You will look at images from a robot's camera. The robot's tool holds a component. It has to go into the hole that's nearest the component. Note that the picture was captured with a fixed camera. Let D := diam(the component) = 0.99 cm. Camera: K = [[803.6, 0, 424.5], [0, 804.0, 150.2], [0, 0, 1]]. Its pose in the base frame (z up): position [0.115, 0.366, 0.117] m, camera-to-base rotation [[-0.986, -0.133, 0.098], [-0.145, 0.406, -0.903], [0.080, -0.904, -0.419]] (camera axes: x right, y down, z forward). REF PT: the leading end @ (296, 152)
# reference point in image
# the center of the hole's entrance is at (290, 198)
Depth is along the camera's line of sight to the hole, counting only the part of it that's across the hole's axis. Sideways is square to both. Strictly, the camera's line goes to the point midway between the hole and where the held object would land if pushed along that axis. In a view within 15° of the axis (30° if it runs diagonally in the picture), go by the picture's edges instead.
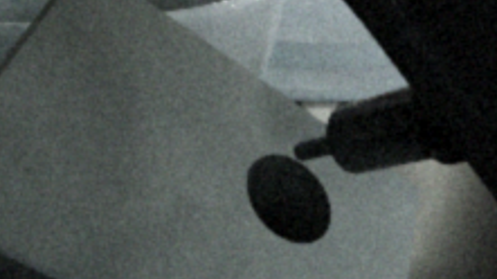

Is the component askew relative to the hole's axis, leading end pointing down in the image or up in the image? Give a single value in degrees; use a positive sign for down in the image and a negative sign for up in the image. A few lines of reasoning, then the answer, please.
Leading end at (296, 152)
10 mm back along its center line: (357, 137)
If it were straight, that would be at (348, 108)
The difference has a component of 27.9 px down in the image
At about 9.0 px/mm, that's 27.9 / 9.0 = 3.1 mm
Its rear end leans asin(3.1 / 10) = 18° that way, so its leading end points up in the image
=> -18

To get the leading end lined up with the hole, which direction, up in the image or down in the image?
Down

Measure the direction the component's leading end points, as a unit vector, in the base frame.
[0.80, -0.38, -0.47]

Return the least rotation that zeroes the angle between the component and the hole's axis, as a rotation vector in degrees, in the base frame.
[10, 16, 5]

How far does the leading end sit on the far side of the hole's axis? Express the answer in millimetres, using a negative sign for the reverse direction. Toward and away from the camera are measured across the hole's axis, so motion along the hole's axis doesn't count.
-0.3

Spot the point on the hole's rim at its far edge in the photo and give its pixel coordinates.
(315, 176)

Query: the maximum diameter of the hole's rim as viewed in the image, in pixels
101 px

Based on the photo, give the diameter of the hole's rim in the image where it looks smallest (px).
70 px

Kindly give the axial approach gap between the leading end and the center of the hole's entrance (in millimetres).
5.9 mm

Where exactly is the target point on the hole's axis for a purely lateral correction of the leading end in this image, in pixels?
(318, 175)

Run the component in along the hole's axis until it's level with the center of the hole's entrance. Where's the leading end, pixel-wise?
(269, 176)
